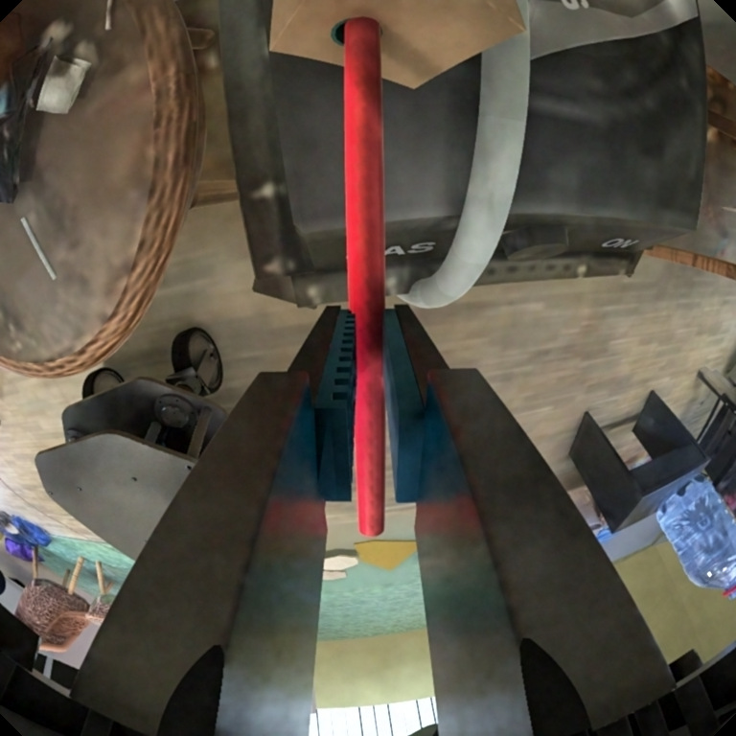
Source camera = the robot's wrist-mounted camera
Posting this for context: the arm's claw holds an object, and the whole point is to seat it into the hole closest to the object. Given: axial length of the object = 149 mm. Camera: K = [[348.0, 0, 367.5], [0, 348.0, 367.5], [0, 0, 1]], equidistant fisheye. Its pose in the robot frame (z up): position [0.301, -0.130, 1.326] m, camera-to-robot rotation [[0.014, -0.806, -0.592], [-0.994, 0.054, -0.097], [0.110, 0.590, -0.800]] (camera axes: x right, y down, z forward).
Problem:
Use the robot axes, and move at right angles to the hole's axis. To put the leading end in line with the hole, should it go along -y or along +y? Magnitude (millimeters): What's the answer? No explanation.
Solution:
+y, 1.3 mm
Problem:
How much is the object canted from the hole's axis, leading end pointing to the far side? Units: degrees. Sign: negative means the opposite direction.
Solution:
-1
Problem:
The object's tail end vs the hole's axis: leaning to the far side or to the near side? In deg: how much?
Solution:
far side, 1°
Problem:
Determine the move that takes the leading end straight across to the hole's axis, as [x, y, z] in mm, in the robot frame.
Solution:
[-1.6, 1.3, -3.4]
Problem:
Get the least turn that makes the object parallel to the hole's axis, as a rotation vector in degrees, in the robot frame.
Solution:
[1, 1, 2]
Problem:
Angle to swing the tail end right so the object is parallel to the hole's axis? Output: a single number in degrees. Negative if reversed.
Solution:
2
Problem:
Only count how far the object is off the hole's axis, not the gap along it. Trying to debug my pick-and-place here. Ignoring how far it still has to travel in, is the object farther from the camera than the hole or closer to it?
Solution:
Closer
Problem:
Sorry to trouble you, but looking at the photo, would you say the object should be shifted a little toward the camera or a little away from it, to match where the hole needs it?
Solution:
away
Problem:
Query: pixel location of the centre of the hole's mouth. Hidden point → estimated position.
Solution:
(356, 33)
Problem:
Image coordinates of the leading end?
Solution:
(362, 27)
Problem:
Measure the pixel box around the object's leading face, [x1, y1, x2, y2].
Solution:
[344, 16, 380, 36]
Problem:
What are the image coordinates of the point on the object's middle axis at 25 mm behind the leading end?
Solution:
(363, 92)
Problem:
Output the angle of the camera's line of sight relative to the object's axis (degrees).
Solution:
48°
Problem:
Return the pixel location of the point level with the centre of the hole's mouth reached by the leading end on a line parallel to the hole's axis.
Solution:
(362, 25)
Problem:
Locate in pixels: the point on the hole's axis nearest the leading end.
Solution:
(356, 34)
